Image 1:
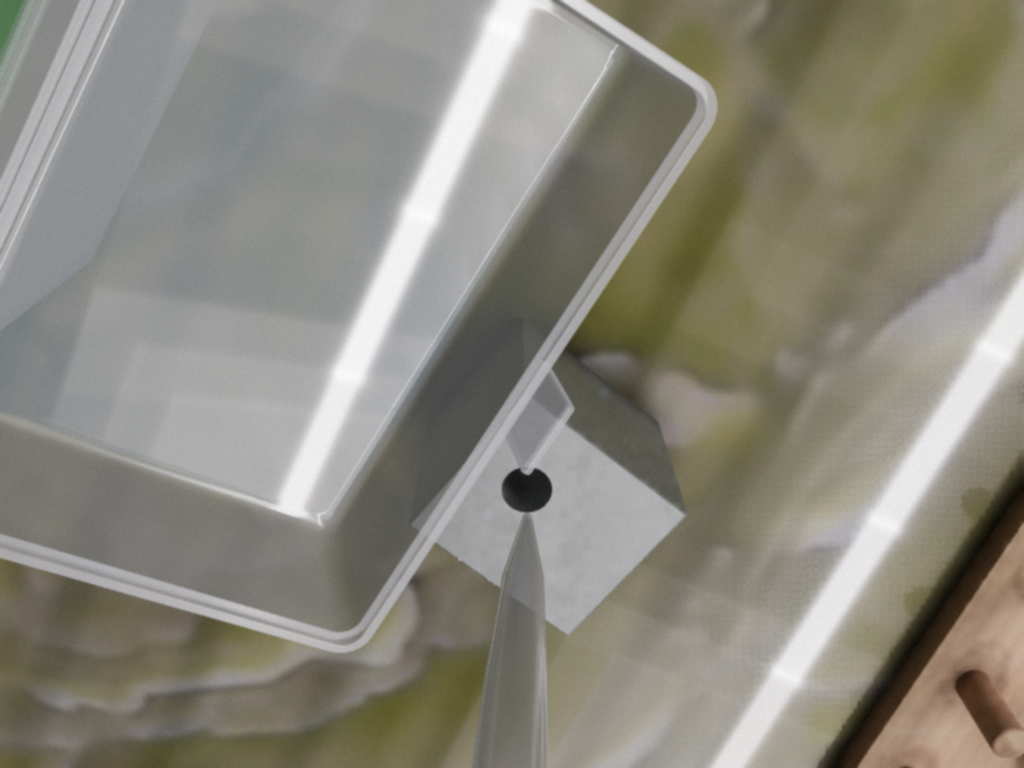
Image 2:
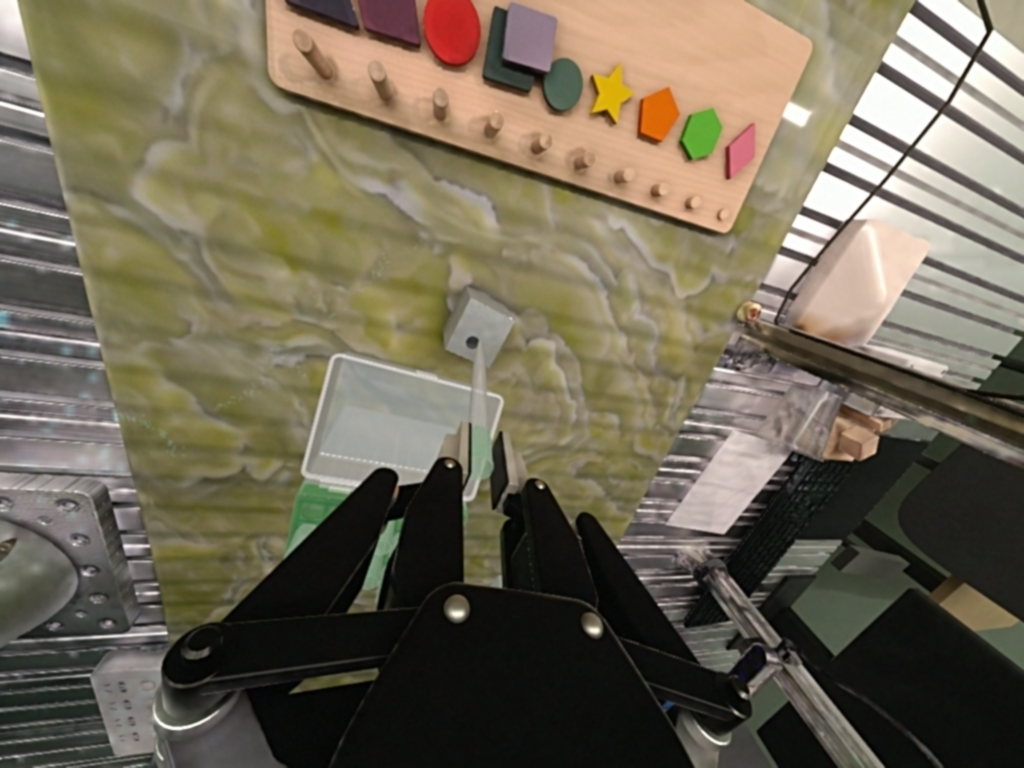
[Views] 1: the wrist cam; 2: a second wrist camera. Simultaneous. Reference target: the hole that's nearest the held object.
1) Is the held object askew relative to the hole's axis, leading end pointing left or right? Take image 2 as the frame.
right

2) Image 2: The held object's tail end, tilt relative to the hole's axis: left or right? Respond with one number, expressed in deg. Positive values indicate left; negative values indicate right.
+8

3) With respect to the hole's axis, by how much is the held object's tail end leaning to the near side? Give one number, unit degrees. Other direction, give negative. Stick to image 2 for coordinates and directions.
-1
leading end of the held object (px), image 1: (527, 516)
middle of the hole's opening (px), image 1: (526, 489)
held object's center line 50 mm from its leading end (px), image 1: (520, 610)
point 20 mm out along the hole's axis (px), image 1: (527, 532)
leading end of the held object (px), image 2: (479, 341)
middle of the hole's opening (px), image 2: (472, 342)
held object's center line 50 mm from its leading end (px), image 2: (479, 368)
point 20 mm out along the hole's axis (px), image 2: (475, 350)
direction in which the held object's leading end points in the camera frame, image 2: [-0.08, -0.50, 0.86]
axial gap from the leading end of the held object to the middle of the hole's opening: 1.3 mm
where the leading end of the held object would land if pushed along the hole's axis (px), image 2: (479, 340)
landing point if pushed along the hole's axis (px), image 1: (527, 513)

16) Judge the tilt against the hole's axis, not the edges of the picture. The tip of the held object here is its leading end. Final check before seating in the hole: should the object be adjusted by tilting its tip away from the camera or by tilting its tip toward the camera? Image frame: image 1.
It should be adjusted by tilting its tip 8° toward the camera.

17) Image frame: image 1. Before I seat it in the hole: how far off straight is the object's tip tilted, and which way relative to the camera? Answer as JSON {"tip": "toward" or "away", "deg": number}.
{"tip": "away", "deg": 8}
